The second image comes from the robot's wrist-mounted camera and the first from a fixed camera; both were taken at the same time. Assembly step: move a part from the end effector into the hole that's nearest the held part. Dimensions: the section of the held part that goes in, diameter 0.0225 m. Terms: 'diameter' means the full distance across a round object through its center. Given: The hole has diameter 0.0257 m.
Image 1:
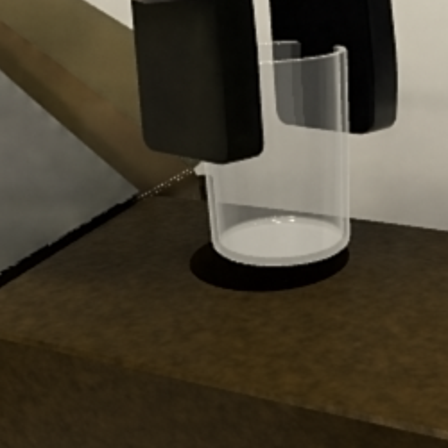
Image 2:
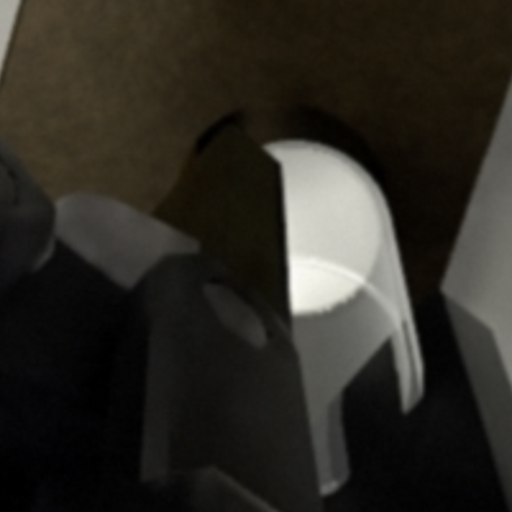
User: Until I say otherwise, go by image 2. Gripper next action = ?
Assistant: Tilt the part's rear end 3° left, pivoting on its leading end. Shift the part 2.0 mm left and 1.5 mm closer to the camera. Then guide it straight in.
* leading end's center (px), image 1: (281, 243)
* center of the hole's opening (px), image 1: (269, 256)
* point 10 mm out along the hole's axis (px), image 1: (264, 198)
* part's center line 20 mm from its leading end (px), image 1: (274, 121)
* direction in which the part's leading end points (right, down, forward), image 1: [0.09, 0.89, 0.45]
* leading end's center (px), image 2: (296, 229)
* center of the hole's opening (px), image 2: (282, 208)
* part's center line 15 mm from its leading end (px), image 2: (295, 291)
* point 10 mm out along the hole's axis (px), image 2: (275, 245)
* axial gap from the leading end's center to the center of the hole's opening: 1.7 mm
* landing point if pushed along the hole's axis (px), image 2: (296, 223)
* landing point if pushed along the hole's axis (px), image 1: (281, 252)

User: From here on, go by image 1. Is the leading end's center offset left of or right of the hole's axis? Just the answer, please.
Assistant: right

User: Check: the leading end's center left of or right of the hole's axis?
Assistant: right
